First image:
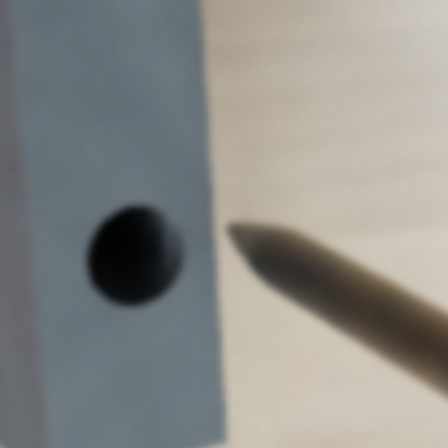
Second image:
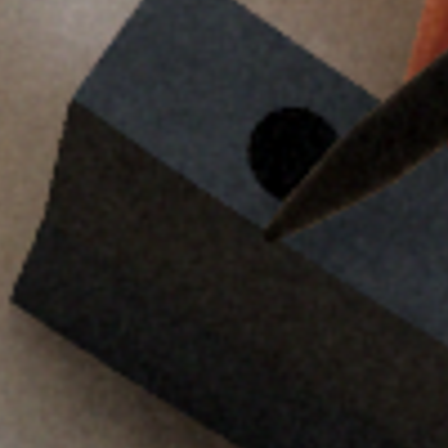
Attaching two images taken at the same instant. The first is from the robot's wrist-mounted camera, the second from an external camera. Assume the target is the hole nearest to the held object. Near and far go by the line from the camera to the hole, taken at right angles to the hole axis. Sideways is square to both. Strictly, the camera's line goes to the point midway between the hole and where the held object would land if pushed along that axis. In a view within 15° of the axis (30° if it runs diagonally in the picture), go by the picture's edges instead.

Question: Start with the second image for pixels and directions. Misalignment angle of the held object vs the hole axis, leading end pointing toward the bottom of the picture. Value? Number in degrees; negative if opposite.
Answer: +9

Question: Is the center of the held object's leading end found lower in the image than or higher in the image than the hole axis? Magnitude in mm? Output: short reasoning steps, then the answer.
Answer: Leading end at [269, 235], hole at [296, 155]
Gap along the axis ≈ 2.4 mm
Pushed straight in, it lands at [265, 240]
Its miss has a component of 90.5 px toward the bottom of the picture
Scale that way ≈ 9.33 px/mm
Offset = 90.5 / 9.33 = 9.7 mm
So: Lower, 9.7 mm

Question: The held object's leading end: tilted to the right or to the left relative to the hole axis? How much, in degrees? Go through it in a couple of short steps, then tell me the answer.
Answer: Leading end at [269, 235]
30 mm back along its center line: [423, 116]
If it were straight, that would be at [345, 147]
The difference has a component of 76.5 px to the right
At about 11.8 px/mm, that's 76.5 / 11.8 = 6.5 mm
Its back end leans asin(6.5 / 30) = 13° that way, so its leading end points to the left
So: Left, 13 degrees
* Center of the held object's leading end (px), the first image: [234, 229]
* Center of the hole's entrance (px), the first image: [136, 256]
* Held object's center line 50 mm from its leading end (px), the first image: [367, 306]
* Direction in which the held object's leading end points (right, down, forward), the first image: [-0.38, -0.21, 0.90]
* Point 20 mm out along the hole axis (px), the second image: [345, 92]
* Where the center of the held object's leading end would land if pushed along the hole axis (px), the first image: [223, 224]
